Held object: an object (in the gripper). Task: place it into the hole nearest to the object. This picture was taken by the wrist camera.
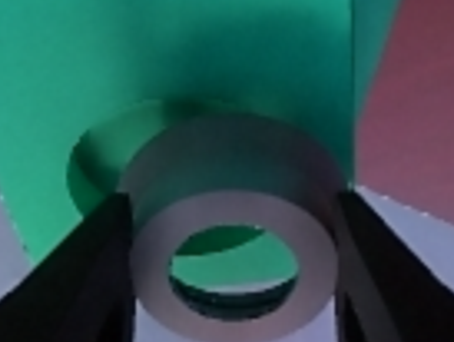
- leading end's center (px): (233,213)
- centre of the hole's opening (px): (183,185)
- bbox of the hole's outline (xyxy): [66, 96, 300, 255]
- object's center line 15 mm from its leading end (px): (233,274)
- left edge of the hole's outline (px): (67,188)
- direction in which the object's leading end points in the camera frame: [-0.03, -0.38, 0.92]
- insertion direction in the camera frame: [-0.09, -0.57, 0.82]
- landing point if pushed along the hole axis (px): (231,185)
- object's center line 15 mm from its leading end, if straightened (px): (239,289)
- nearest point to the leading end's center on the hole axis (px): (183,213)
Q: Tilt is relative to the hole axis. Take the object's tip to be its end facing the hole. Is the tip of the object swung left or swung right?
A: It's swung right.
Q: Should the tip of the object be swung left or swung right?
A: It should be swung left.
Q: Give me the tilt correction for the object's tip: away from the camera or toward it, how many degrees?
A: Toward the camera, 12°
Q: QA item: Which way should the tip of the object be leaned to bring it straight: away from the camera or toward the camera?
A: The tip should be leaned 12° toward the camera.
